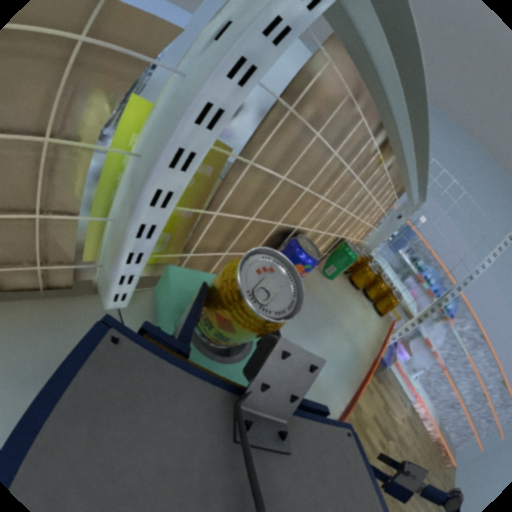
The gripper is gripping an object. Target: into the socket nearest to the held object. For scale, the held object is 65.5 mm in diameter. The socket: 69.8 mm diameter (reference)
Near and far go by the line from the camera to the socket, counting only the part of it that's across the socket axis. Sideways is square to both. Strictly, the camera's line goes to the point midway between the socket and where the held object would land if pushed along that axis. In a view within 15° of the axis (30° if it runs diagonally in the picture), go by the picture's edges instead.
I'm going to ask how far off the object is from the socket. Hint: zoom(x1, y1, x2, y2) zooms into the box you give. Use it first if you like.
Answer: zoom(130, 200, 320, 390)
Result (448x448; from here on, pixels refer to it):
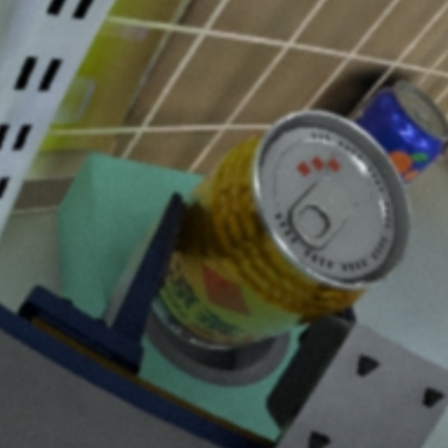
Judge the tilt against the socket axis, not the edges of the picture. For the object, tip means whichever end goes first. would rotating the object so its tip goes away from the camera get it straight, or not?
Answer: no
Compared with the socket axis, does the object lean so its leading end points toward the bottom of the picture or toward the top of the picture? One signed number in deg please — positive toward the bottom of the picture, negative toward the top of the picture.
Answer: -6
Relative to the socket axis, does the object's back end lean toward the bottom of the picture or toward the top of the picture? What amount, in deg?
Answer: 6° down
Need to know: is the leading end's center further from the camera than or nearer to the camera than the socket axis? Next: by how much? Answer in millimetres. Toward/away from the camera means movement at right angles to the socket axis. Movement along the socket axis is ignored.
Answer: 5.2 mm nearer
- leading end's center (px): [215, 275]
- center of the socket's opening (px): [214, 299]
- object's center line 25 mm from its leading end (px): [241, 258]
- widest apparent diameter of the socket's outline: 153 px
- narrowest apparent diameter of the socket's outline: 113 px
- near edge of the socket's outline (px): [169, 342]
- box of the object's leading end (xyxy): [142, 205, 280, 349]
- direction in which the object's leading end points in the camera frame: [-0.53, 0.47, 0.70]
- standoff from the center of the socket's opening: 16.9 mm
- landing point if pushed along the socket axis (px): [196, 293]
